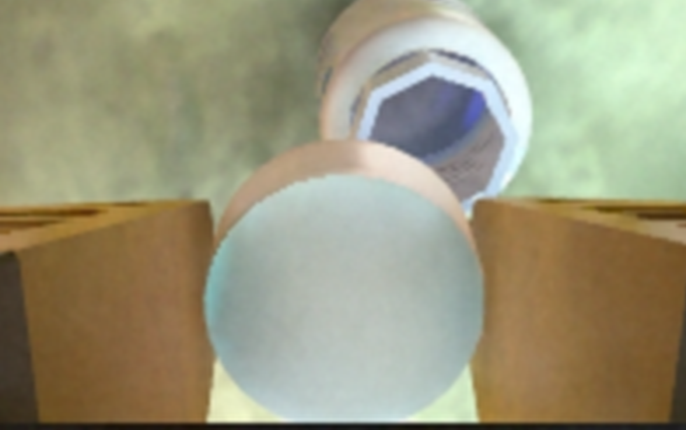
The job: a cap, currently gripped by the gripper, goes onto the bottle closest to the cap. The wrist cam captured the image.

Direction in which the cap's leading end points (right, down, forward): [0.03, -0.38, 0.93]
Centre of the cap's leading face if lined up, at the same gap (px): [470, 226]
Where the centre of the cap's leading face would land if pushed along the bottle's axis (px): [333, 177]
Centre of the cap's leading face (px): [343, 263]
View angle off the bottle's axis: 16°
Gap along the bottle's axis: 29.5 mm
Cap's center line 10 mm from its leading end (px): [344, 306]
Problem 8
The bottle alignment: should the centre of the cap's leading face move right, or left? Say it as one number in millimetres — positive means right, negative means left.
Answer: 12.1
